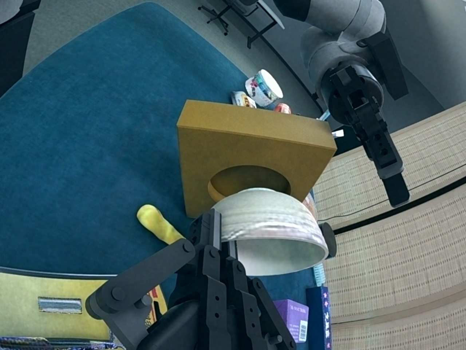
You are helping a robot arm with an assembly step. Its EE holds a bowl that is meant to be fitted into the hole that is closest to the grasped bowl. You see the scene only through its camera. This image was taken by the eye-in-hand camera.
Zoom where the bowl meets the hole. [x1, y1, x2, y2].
[180, 120, 370, 310]
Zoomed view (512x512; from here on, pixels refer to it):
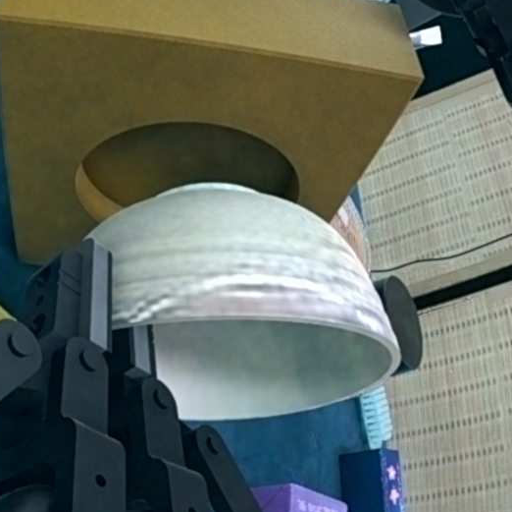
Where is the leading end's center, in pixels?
(208, 221)
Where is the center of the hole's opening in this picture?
(187, 195)
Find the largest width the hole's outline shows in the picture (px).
224 px
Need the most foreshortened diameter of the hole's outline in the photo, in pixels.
127 px
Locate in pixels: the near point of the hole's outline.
(186, 121)
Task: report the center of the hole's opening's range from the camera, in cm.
22.7 cm
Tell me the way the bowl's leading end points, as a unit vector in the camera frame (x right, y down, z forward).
[0.04, -0.79, 0.61]
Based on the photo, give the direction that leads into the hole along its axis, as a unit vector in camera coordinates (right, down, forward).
[0.07, -0.78, 0.62]
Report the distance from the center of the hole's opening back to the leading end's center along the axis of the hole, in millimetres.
12.2 mm
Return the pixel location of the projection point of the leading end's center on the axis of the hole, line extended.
(186, 223)
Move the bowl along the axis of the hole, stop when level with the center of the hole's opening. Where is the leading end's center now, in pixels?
(209, 194)
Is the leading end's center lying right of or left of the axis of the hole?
right
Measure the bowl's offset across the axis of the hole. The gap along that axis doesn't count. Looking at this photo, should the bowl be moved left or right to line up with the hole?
It should be moved left.
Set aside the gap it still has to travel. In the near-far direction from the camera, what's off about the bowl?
It's too near the camera.
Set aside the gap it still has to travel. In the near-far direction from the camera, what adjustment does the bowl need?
Move it farther from the camera.
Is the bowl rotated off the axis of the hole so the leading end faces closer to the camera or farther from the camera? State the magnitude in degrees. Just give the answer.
closer, 1°
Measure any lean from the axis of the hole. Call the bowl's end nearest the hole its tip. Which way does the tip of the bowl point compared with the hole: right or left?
Left
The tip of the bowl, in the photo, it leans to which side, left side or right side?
left
